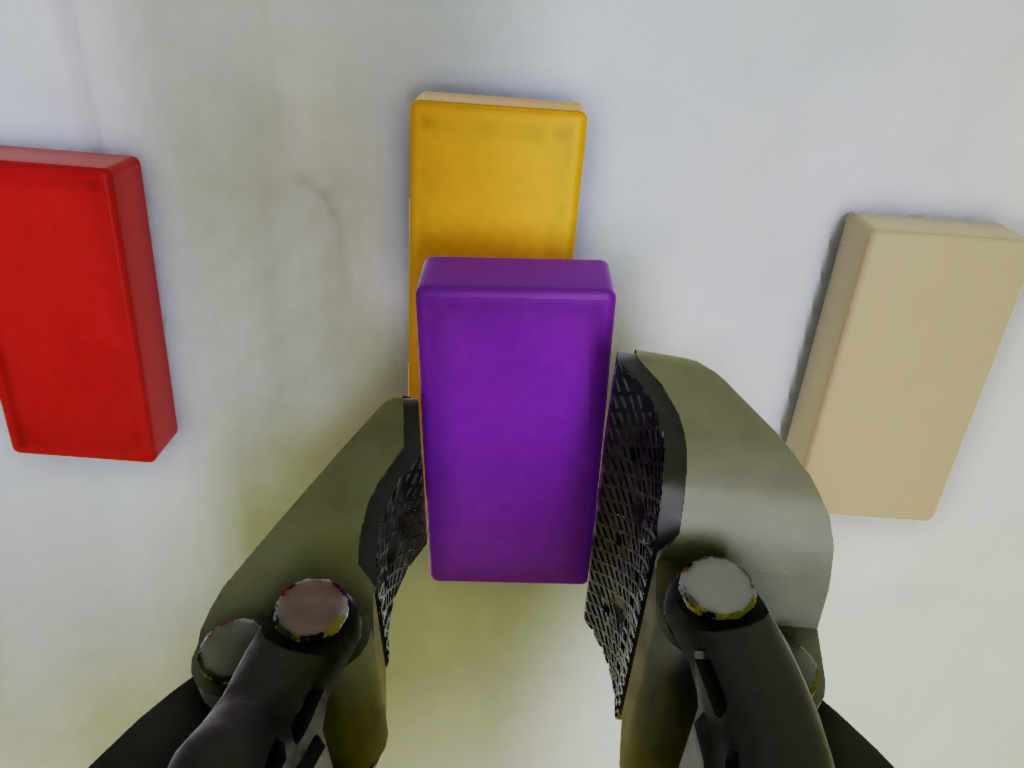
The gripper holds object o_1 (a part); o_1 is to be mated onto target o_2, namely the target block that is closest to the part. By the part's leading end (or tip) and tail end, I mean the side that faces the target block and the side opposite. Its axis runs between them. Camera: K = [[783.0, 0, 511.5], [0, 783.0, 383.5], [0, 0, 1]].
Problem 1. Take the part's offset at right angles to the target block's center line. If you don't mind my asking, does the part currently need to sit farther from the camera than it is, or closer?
closer
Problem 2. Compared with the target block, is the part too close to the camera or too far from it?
Too far
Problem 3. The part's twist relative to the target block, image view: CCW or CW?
CCW
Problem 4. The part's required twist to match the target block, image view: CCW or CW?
CW
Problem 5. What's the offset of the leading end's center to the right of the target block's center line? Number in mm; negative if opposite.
+6.0
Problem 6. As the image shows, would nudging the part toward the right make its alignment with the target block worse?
Yes
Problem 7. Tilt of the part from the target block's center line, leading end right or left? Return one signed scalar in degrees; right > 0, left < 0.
-1
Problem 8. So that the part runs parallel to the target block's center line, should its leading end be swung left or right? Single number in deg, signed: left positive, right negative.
-1
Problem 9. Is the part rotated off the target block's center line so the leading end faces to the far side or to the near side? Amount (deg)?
Near side, 5°
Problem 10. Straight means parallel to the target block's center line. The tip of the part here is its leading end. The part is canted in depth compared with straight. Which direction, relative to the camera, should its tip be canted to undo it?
Away from the camera
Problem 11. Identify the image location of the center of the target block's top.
(485, 356)
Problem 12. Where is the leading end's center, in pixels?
(513, 412)
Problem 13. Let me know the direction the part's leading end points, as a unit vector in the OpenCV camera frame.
[0.02, -0.53, 0.85]
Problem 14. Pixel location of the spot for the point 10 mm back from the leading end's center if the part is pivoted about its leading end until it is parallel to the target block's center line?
(512, 441)
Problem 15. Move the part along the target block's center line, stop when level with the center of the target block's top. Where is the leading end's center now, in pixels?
(514, 382)
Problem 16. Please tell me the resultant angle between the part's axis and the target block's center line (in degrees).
5°
